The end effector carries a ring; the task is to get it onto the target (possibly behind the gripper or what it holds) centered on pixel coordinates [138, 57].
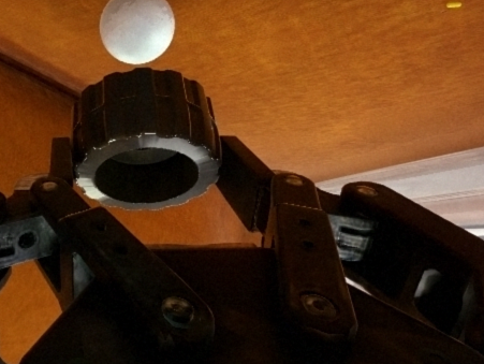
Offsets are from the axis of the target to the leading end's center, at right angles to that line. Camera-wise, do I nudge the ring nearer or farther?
farther
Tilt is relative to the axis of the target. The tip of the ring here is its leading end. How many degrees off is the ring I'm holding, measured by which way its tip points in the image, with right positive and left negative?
-2.0°
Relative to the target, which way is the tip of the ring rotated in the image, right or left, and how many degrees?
Left, 2.0 degrees
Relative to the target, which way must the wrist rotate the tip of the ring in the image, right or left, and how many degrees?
Right, 2.0 degrees
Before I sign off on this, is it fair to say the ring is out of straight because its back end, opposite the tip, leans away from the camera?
No
